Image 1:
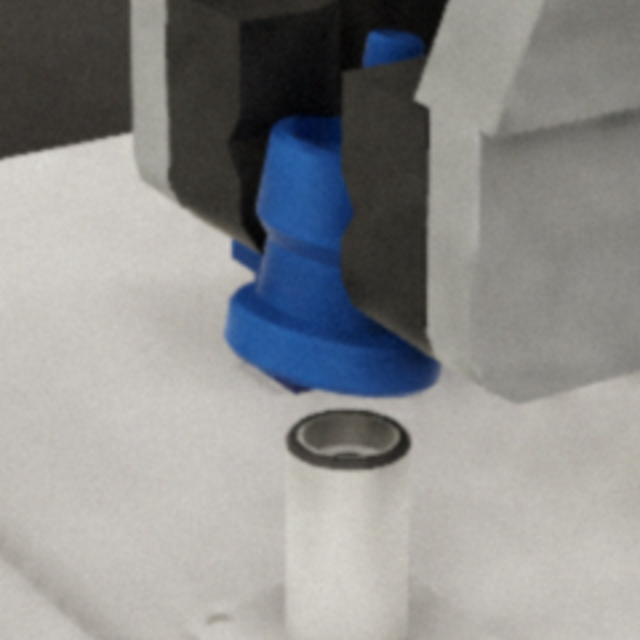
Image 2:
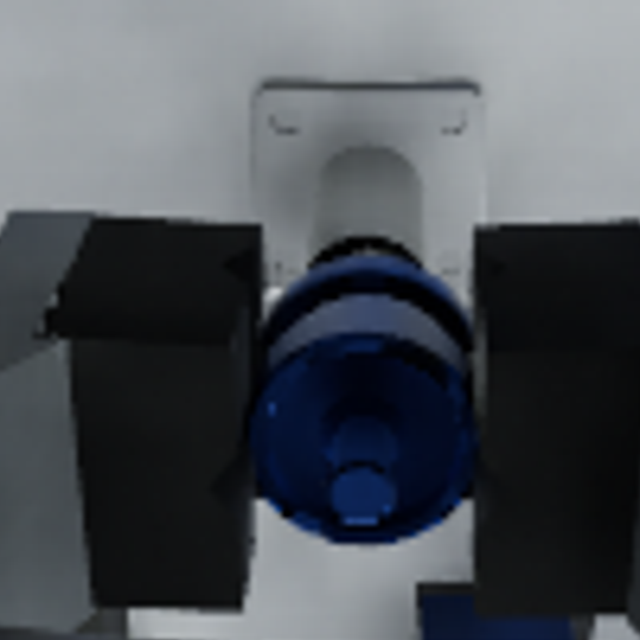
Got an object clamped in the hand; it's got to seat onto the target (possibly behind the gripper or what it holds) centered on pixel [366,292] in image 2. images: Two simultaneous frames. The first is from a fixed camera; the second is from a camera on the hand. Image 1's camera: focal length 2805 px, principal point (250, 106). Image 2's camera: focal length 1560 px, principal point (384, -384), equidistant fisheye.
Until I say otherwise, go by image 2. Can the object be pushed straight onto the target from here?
Not yet. Tilt the object's tail end 13 degrees away from the camera, pivoting on its leading end. Shift the object 1.7 mm towards the camera. Then guide it straight on.
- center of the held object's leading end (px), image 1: (330, 361)
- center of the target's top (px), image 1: (348, 434)
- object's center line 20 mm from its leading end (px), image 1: (389, 69)
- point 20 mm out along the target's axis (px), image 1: (351, 155)
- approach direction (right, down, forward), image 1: [0.00, 0.94, 0.33]
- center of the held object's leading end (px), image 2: (368, 357)
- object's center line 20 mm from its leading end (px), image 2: (359, 477)
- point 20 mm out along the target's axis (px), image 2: (360, 462)
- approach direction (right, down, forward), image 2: [0.01, -0.09, 1.00]
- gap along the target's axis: 5.9 mm
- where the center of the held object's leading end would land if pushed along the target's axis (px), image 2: (369, 312)
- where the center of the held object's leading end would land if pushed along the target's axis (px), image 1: (329, 441)

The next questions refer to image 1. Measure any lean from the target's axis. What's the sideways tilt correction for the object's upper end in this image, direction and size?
Left, 11°
